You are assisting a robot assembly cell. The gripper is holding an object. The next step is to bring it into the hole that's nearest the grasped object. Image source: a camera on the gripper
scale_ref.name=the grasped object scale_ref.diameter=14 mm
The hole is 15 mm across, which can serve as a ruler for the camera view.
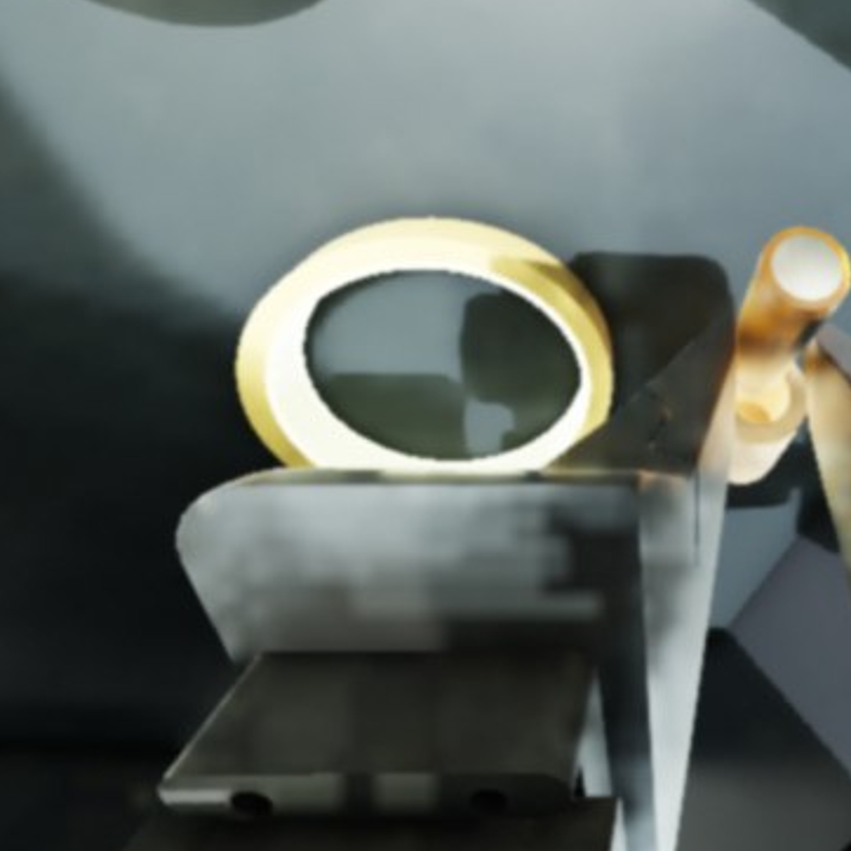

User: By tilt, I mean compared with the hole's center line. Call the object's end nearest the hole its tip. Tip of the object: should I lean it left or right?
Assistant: Right.
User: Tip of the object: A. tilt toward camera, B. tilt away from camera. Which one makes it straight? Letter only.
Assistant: A
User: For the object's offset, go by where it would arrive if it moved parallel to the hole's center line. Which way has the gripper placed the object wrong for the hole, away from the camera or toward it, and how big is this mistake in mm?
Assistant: Away from the camera, 2.2 mm.
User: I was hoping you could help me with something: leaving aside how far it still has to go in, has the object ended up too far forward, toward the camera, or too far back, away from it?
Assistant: back
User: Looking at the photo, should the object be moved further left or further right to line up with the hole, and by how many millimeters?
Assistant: Further right, 3.6 mm
